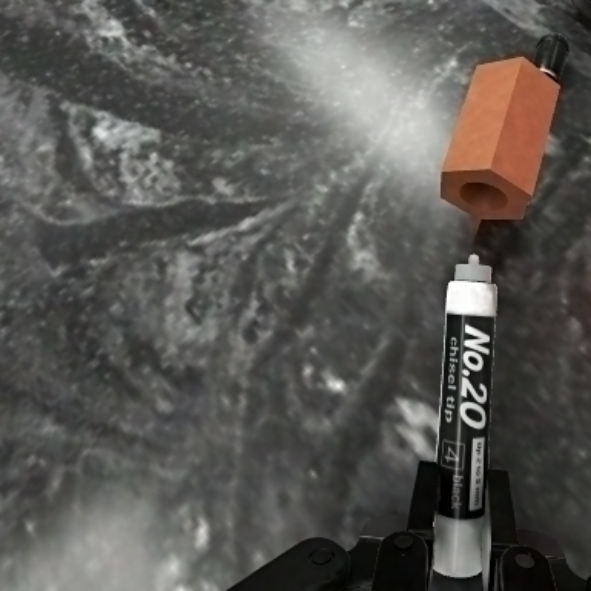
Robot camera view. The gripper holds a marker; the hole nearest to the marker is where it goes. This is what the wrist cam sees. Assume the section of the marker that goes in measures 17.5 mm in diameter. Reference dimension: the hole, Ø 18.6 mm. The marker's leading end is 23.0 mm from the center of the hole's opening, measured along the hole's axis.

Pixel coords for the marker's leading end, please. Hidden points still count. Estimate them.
(474, 254)
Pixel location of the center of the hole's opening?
(483, 196)
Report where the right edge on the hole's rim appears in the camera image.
(507, 203)
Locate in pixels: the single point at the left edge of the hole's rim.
(458, 189)
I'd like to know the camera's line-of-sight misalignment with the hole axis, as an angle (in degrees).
60.4°
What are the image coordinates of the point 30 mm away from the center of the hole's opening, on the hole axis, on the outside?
(461, 270)
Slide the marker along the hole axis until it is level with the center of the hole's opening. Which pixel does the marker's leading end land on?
(490, 198)
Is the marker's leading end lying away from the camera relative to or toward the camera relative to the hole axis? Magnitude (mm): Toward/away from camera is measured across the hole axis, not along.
toward, 0.3 mm
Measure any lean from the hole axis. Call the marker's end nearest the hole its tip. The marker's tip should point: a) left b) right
b
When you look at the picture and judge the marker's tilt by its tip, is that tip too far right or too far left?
The tip is too far left.
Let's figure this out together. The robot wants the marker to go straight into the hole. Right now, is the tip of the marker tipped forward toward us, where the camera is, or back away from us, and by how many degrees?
Forward toward us, 14.8 degrees.
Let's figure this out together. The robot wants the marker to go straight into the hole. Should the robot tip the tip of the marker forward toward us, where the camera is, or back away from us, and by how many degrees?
Back away from us, 14.8 degrees.
